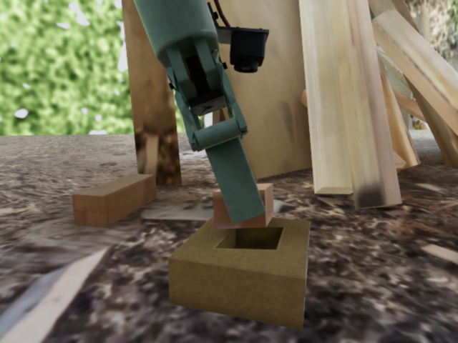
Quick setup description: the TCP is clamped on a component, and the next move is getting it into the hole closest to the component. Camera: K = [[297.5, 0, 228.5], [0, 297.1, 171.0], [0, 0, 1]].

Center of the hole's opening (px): (252, 236)
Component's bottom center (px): (246, 221)
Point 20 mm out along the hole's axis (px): (252, 209)
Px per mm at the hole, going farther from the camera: 0.6
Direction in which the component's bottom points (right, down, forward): [0.04, 1.00, 0.08]
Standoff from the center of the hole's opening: 0.46 cm
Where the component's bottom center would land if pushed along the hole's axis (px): (246, 227)
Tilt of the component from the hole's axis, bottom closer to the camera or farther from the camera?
Closer
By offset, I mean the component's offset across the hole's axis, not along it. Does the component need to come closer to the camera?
Yes.
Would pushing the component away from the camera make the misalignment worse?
Yes
